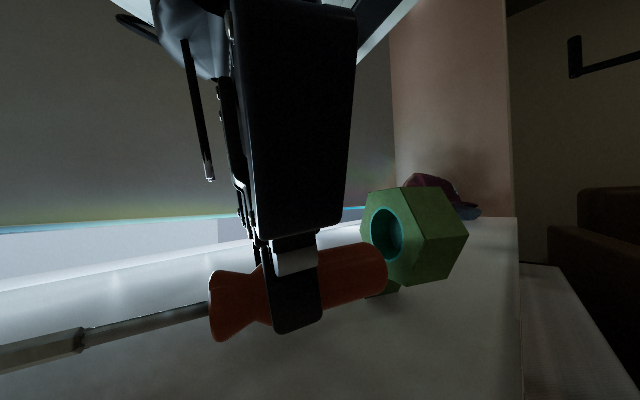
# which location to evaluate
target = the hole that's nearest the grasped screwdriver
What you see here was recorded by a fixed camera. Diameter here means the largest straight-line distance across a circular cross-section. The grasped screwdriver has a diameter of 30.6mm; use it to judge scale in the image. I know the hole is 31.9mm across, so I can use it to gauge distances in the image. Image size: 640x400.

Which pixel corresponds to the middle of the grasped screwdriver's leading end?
(374, 265)
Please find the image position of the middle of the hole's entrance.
(384, 233)
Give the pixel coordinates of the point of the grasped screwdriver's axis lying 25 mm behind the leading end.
(337, 275)
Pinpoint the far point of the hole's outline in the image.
(371, 236)
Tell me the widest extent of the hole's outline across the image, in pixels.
51
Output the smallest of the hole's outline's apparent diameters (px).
30
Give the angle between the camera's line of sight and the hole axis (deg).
54
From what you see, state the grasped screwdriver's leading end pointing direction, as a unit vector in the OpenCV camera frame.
[0.92, -0.09, 0.38]
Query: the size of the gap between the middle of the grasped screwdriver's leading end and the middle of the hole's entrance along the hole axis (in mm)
12
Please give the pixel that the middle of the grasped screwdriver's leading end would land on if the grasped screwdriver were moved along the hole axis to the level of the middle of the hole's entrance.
(390, 263)
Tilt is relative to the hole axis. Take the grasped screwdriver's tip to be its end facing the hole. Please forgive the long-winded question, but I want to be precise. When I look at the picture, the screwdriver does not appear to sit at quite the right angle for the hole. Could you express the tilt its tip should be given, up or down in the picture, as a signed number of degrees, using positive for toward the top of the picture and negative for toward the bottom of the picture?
-4°
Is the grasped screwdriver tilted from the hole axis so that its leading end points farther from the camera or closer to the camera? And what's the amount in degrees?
1 degree farther
